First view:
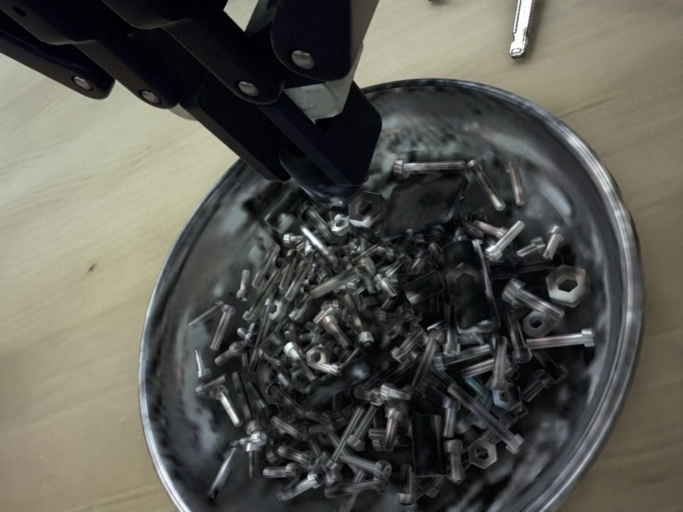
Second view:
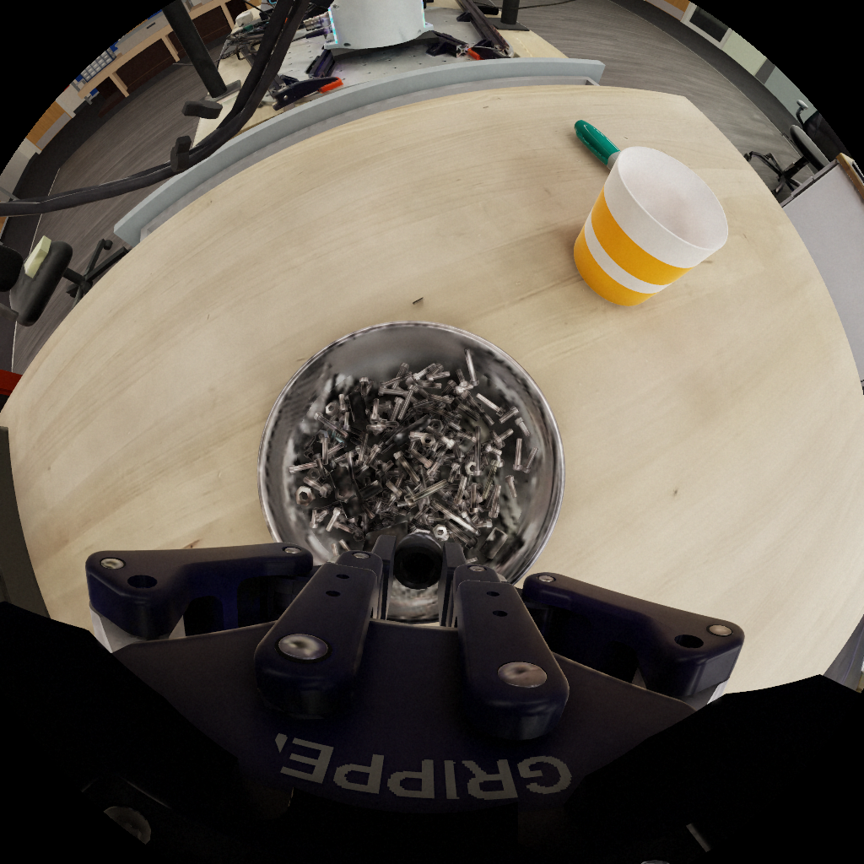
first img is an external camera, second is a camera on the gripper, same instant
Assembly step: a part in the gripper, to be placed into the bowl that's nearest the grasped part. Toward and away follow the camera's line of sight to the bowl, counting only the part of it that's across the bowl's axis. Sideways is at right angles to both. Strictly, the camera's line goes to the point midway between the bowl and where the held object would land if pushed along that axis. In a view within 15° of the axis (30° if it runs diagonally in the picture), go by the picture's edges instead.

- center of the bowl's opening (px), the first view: (338, 291)
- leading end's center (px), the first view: (337, 174)
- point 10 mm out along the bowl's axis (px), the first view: (320, 277)
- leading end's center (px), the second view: (419, 554)
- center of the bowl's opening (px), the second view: (405, 475)
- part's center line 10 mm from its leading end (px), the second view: (418, 562)
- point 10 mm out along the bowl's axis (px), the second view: (402, 476)
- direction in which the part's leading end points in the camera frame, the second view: [0.02, 0.02, 1.00]
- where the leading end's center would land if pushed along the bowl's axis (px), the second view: (420, 550)
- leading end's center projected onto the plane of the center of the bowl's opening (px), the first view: (346, 184)
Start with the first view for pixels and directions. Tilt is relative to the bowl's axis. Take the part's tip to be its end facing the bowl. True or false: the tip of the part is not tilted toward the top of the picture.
True
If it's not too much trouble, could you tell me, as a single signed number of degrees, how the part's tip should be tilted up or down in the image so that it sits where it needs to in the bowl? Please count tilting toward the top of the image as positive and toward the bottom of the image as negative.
+3°
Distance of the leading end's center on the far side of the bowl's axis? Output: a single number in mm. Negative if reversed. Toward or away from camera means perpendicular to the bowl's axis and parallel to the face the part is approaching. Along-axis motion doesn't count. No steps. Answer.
25.1
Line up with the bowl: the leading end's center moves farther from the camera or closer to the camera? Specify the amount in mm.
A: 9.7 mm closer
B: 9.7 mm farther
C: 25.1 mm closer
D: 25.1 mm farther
C
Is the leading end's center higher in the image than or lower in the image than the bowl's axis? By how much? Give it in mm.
23.3 mm higher
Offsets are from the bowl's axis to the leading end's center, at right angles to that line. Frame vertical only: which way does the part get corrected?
Toward the bottom
